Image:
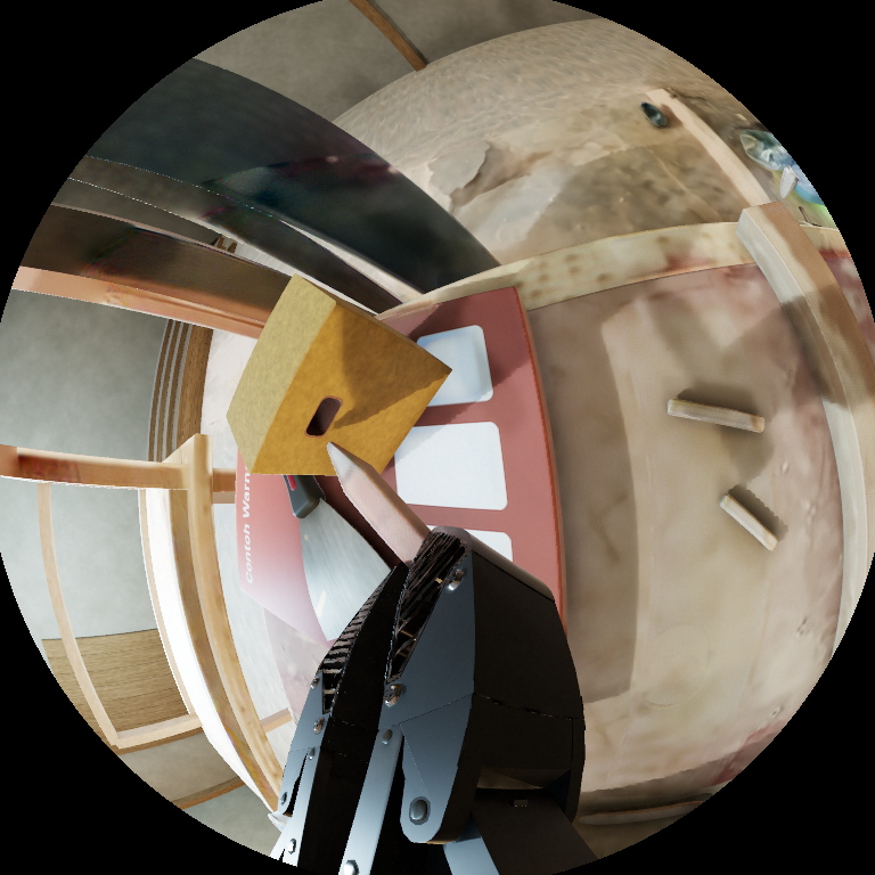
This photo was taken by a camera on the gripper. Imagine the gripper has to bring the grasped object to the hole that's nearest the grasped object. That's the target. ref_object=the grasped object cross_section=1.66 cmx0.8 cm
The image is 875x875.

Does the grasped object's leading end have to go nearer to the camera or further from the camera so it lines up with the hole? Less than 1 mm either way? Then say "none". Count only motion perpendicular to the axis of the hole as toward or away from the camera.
Nearer
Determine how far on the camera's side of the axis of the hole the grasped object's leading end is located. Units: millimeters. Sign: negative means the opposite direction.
-8.1
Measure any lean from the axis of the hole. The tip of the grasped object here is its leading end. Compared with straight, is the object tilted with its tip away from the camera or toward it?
It's tilted with its tip toward the camera.
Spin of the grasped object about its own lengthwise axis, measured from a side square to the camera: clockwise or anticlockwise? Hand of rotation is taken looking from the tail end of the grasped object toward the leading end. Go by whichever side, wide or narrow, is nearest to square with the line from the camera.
Anticlockwise
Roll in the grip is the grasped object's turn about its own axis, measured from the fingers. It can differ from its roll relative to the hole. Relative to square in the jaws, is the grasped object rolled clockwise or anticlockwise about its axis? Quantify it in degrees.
Anticlockwise, 4 degrees
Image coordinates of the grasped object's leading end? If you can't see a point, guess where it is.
[328, 443]
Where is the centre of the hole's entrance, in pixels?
[323, 417]
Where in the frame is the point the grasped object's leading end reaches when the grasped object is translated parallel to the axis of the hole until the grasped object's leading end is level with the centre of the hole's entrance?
[321, 434]
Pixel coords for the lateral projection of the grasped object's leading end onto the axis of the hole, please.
[330, 426]
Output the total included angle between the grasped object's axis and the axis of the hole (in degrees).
10 degrees
